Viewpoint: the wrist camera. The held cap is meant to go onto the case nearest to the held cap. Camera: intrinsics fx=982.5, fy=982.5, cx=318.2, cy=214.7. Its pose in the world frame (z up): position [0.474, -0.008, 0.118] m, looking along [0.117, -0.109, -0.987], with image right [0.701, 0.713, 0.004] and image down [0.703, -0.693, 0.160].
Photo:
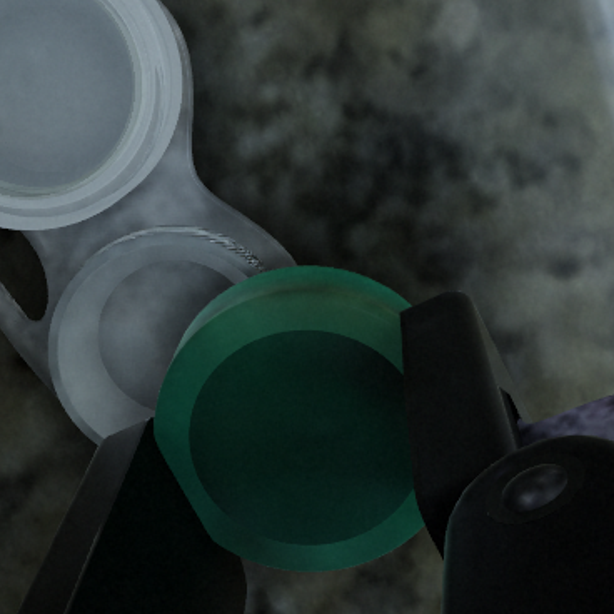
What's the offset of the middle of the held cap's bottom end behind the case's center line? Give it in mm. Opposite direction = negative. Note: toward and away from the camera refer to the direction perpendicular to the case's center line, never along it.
0.7

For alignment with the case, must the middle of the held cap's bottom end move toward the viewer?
yes

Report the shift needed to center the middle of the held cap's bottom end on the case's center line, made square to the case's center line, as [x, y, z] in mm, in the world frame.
[-13.9, -8.0, 0.0]

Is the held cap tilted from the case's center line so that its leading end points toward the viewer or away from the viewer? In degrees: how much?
6 degrees toward

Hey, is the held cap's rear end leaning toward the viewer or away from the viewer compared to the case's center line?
away

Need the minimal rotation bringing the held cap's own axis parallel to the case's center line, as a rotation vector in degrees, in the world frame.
[-5, -3, 0]

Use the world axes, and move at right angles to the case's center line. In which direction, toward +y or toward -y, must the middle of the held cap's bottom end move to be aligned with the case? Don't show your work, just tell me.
-y

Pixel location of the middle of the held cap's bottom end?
(310, 400)

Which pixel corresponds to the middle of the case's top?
(169, 355)

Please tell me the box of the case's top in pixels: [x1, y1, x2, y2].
[46, 235, 291, 470]

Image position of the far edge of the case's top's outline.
(143, 468)

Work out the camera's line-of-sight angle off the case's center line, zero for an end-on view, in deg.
19

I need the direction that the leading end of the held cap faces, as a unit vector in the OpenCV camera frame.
[0.03, -0.26, 0.97]

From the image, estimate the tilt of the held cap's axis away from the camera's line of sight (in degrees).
26

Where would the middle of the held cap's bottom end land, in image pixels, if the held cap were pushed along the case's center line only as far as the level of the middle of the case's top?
(310, 392)

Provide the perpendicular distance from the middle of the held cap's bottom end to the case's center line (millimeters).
16.1
